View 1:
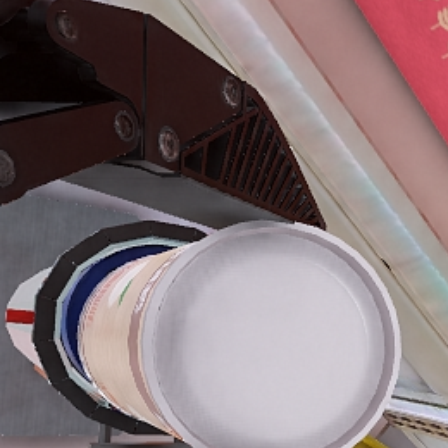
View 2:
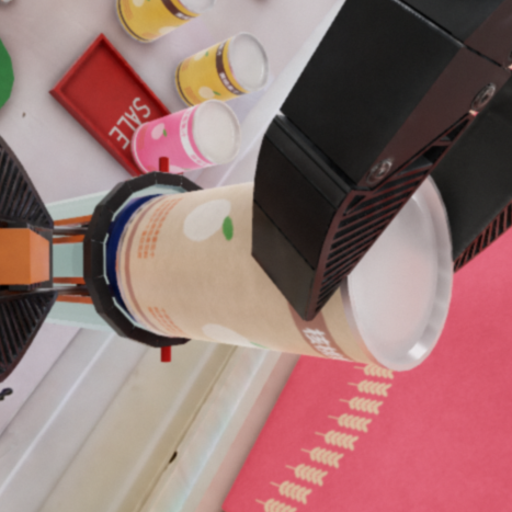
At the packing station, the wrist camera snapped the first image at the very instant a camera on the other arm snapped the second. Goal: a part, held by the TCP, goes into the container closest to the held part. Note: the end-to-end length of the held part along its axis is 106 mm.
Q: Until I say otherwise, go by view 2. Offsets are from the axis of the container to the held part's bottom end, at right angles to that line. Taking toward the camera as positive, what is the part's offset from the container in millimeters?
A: 3 mm
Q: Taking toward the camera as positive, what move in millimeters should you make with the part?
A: -3 mm
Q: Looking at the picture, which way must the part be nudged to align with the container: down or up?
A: Up
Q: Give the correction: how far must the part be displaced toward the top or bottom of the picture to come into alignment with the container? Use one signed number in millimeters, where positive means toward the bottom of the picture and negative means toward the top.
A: -3 mm
